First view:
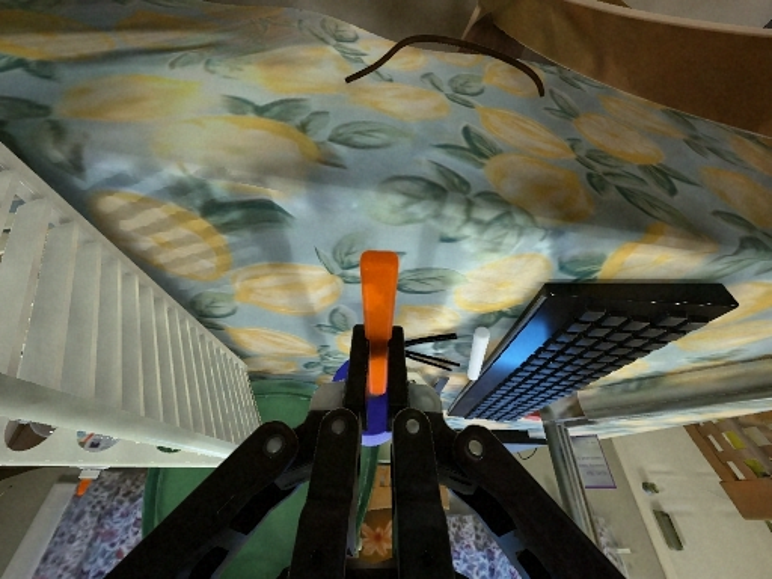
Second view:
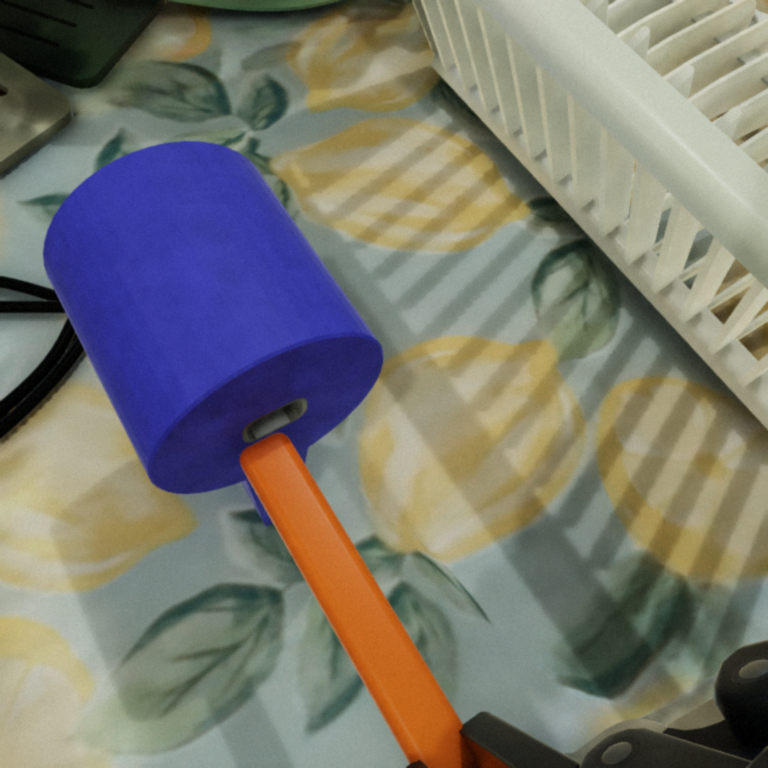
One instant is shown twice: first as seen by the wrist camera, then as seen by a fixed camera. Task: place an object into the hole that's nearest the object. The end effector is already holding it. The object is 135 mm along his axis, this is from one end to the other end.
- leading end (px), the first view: (377, 389)
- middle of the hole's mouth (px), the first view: (369, 390)
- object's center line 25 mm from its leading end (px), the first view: (377, 378)
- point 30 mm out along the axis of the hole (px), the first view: (369, 376)
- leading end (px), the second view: (260, 443)
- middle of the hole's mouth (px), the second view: (275, 420)
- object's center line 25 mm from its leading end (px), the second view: (321, 547)
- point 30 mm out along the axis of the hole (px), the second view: (349, 543)
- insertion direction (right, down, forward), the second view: [-0.53, -0.78, 0.33]
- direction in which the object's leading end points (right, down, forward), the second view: [-0.54, -0.77, 0.34]
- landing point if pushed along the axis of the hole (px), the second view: (253, 431)
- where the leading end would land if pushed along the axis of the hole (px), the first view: (377, 390)
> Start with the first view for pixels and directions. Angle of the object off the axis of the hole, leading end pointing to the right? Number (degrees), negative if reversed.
0
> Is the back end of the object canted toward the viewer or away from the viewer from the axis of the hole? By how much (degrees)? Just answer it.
0 deg
